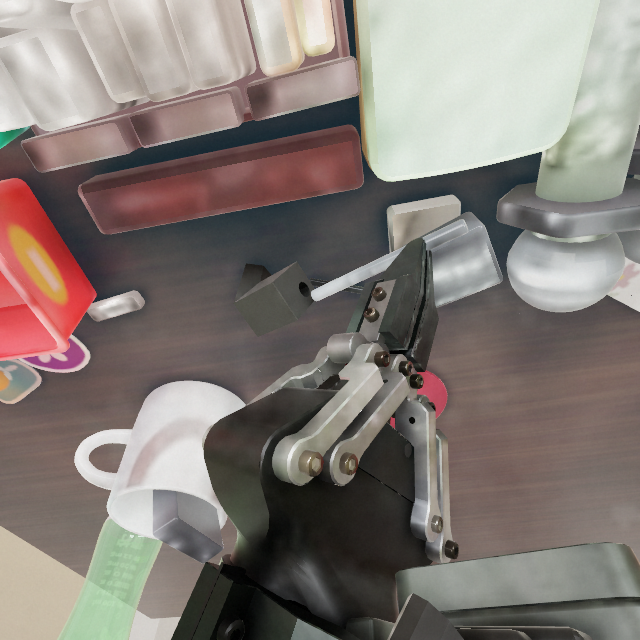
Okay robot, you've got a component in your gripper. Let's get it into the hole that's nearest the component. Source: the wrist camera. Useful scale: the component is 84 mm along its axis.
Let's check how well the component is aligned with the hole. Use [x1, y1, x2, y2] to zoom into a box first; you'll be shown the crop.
[280, 240, 380, 340]
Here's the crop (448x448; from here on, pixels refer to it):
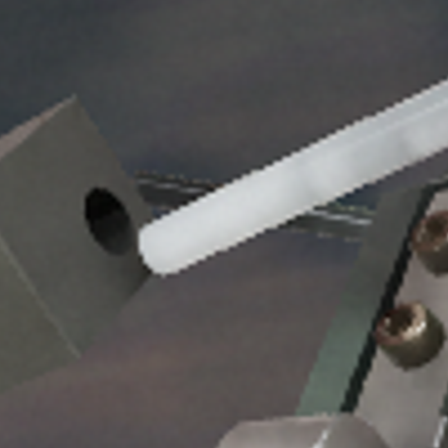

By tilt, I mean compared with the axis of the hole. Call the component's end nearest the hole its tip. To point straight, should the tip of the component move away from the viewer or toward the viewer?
away

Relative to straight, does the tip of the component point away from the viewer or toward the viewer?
toward

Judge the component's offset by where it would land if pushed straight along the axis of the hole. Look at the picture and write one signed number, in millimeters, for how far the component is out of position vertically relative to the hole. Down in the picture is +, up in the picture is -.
+5.7 mm

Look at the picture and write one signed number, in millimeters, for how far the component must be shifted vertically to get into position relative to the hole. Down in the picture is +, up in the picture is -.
-5.7 mm

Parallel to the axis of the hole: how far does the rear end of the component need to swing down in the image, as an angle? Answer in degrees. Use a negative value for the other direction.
0

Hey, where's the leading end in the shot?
[152, 251]

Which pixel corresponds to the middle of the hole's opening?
[109, 221]

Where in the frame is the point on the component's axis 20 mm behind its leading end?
[284, 190]

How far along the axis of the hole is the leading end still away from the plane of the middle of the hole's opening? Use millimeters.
3.7 mm

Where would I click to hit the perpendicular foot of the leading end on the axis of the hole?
[131, 210]
